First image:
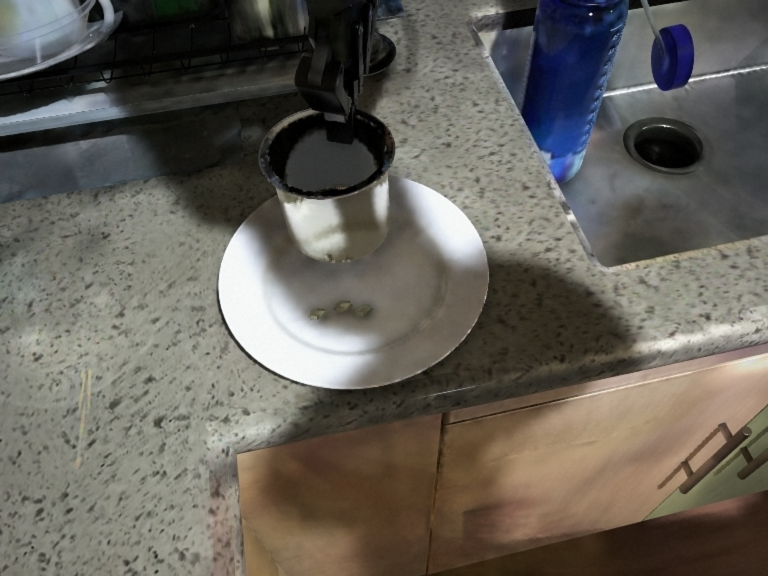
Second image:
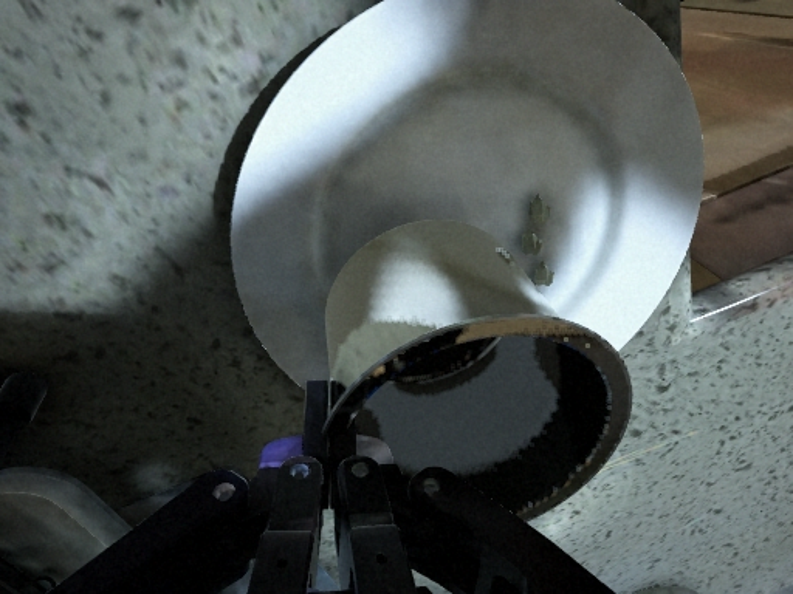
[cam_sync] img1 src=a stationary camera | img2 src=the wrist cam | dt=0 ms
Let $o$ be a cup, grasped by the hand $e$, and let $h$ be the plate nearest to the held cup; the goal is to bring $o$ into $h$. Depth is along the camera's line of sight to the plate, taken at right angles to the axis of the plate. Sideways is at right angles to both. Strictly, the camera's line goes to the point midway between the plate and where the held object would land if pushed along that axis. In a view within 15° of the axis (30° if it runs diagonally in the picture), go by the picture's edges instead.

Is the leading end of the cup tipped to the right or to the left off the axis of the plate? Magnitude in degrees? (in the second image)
0.8° right
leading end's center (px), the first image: x=339, y=223
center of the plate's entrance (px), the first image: x=350, y=266
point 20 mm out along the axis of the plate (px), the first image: x=348, y=251
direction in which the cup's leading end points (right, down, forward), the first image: [0.05, 0.58, 0.81]
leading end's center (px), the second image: x=422, y=306
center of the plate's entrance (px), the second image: x=478, y=255
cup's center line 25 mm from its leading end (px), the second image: x=436, y=339
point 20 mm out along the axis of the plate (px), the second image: x=493, y=276
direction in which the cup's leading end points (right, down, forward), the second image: [-0.19, -0.53, 0.83]
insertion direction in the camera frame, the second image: [-0.19, -0.50, 0.84]
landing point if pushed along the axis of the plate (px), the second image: x=413, y=287
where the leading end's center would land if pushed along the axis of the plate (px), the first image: x=341, y=237
